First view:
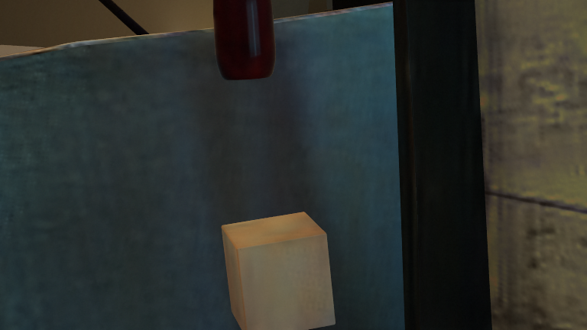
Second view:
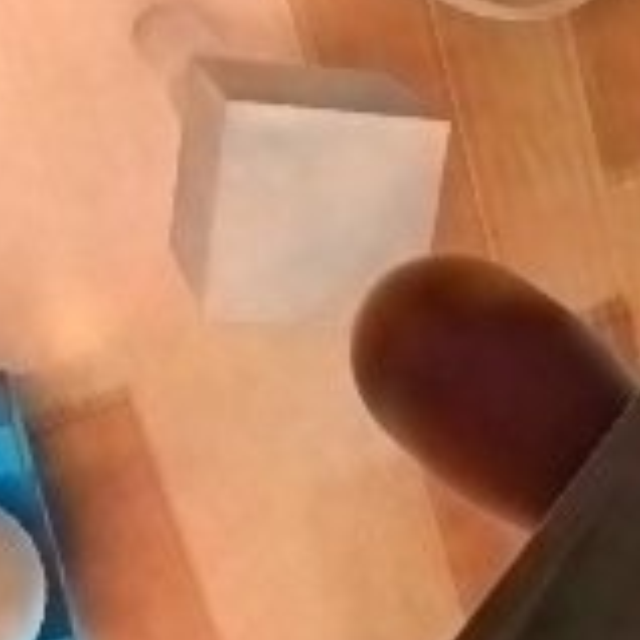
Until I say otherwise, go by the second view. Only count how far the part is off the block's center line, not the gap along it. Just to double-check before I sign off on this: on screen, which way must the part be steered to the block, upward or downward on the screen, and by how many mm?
Downward, 3.2 mm

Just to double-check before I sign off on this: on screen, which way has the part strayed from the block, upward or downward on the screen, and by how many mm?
Upward, 3.2 mm

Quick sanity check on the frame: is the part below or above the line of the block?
Above

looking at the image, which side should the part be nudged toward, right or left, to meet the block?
right

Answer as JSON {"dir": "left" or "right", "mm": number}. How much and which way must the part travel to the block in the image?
{"dir": "right", "mm": 1.6}

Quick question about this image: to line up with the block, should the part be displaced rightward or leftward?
It should be displaced rightward.

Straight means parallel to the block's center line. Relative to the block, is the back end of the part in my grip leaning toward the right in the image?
Yes

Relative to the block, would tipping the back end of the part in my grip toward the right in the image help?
No

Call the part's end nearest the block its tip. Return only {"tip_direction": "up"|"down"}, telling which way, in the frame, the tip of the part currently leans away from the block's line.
{"tip_direction": "down"}

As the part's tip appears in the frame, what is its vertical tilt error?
Tip tilted down

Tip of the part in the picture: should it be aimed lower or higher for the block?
higher
